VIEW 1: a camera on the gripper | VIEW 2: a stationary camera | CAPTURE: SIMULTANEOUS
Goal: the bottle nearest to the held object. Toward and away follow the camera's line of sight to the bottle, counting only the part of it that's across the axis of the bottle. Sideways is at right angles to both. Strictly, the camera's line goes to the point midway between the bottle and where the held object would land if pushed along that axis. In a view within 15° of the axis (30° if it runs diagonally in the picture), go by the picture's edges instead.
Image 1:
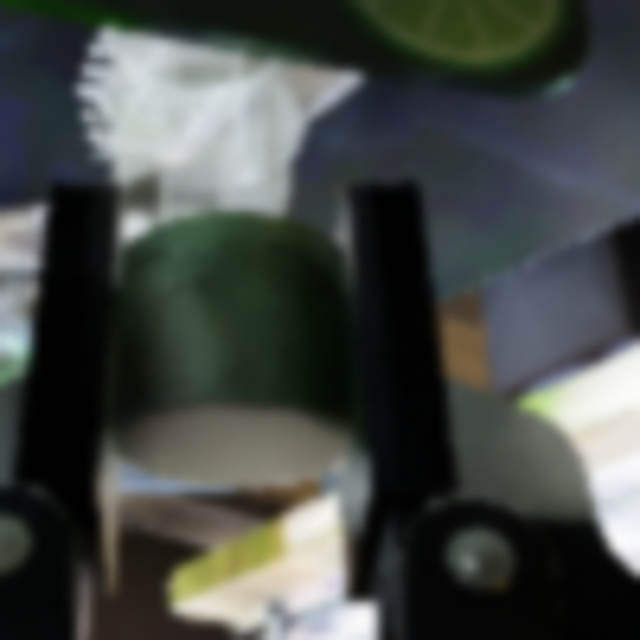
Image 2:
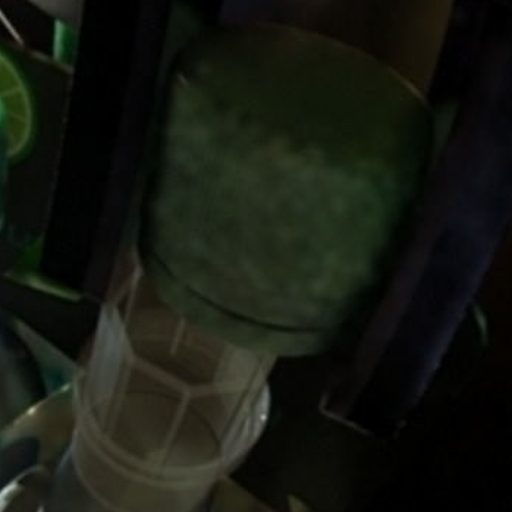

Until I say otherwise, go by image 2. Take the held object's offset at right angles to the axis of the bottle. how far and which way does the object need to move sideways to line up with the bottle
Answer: 3.9 mm left
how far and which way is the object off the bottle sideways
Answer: 3.9 mm right
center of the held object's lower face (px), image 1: (231, 273)
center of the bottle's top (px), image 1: (197, 207)
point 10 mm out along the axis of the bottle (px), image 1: (196, 285)
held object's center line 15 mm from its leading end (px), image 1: (231, 403)
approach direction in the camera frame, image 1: [0.05, -0.88, 0.46]
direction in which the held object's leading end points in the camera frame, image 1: [0.05, -0.89, 0.46]
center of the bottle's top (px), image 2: (195, 321)
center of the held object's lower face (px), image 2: (256, 260)
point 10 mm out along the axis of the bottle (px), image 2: (218, 251)
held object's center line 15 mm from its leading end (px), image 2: (297, 132)
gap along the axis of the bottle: 9.4 mm
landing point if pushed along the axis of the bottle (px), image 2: (232, 325)
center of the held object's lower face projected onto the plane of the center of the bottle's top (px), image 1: (232, 199)
